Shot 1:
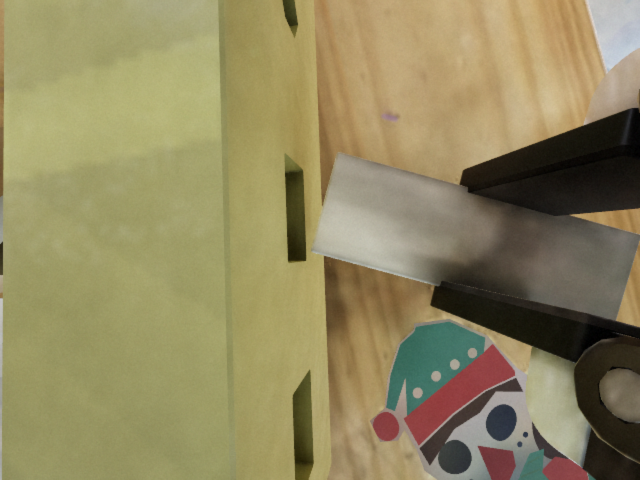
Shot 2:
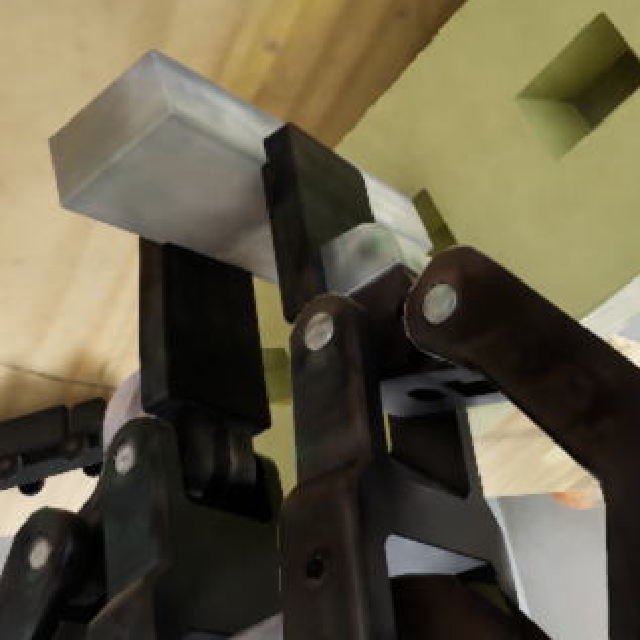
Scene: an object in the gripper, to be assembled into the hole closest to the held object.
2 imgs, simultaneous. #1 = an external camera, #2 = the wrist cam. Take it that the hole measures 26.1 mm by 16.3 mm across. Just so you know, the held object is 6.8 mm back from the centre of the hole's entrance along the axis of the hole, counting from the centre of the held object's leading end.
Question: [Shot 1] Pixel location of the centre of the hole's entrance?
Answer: [296, 211]

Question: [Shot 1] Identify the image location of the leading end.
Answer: [323, 204]

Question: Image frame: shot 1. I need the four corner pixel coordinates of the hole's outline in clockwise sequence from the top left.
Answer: [284, 151], [303, 169], [306, 260], [287, 263]

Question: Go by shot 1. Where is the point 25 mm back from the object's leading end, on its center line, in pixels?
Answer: [415, 229]

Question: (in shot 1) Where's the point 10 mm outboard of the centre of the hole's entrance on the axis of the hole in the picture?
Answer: [334, 208]

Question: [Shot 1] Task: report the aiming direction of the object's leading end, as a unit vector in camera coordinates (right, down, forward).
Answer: [-0.97, -0.26, -0.01]

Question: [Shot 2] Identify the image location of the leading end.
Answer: [379, 253]

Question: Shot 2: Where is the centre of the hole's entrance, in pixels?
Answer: [407, 251]

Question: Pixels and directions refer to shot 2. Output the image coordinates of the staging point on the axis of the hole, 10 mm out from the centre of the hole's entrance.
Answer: [376, 256]

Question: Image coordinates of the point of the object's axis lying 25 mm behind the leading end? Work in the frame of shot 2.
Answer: [307, 220]

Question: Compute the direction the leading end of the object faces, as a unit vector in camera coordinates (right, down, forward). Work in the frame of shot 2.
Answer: [0.51, 0.37, 0.77]

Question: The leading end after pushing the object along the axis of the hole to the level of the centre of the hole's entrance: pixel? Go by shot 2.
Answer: [399, 250]

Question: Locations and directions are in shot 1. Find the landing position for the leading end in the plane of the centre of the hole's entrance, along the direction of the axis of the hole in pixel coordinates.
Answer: [297, 206]

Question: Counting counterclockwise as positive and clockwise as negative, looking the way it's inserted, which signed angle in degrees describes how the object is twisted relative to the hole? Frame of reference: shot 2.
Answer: 2°

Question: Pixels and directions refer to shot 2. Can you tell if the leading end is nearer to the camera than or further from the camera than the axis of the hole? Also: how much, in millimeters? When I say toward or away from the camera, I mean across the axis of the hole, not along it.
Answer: 2.1 mm further

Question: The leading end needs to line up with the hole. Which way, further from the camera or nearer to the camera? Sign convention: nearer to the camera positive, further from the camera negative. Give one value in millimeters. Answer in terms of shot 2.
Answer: 2.1

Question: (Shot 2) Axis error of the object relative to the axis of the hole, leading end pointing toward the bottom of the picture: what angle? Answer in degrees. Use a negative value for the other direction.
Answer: 20

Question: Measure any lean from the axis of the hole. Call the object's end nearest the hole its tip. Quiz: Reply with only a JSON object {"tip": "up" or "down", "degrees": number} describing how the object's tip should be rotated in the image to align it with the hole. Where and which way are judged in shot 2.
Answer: {"tip": "up", "degrees": 20}

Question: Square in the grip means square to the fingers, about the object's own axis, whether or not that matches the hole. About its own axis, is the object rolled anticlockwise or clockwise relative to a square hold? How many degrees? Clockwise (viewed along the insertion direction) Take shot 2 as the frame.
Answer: 4 degrees anticlockwise

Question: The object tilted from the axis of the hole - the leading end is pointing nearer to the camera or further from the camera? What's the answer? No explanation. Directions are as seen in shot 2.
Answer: Further
